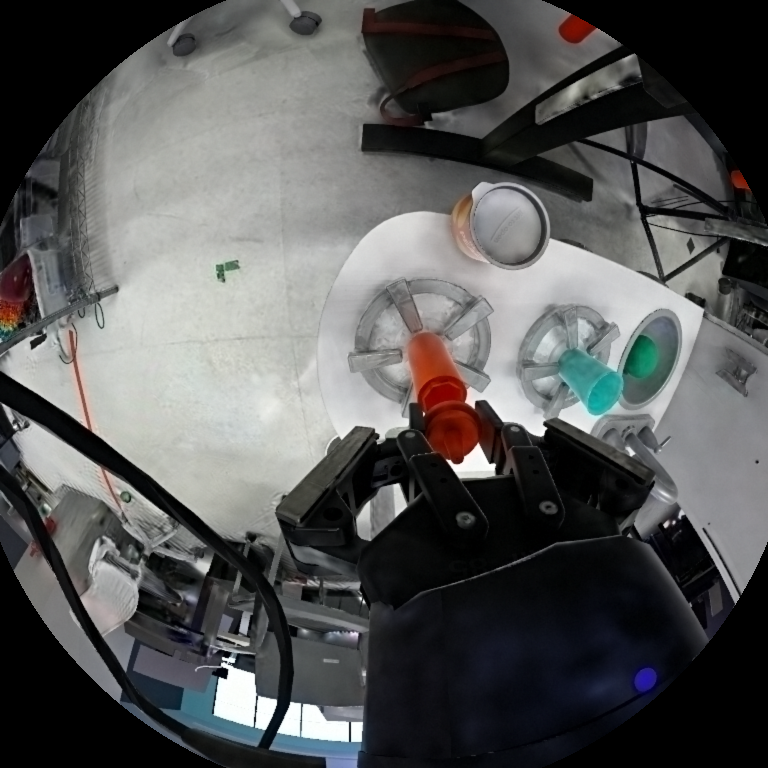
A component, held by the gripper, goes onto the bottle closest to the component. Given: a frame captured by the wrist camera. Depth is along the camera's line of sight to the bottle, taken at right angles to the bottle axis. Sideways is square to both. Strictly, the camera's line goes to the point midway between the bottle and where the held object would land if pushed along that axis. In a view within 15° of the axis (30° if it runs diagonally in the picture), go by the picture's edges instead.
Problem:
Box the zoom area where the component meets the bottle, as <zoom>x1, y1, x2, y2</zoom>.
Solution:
<zoom>350, 340, 500, 490</zoom>
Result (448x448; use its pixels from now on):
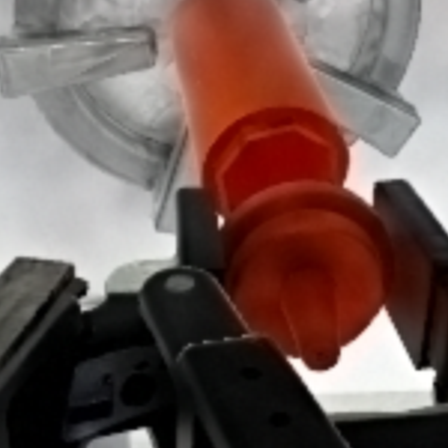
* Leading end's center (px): (300,264)
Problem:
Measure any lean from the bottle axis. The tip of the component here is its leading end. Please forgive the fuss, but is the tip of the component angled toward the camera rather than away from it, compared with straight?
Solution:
No
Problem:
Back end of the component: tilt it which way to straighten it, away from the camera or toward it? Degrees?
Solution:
Away from the camera, 12°
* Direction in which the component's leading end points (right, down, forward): [0.06, -0.32, 0.95]
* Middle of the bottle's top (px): (279,181)
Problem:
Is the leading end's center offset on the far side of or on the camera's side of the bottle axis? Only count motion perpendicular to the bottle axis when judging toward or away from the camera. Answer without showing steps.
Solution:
Camera's side
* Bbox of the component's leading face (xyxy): [208, 178, 388, 342]
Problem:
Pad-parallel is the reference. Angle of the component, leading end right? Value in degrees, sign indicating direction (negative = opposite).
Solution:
1
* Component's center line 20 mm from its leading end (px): (317,318)
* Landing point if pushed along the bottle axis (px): (267,170)
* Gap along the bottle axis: 33.4 mm
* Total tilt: 12°
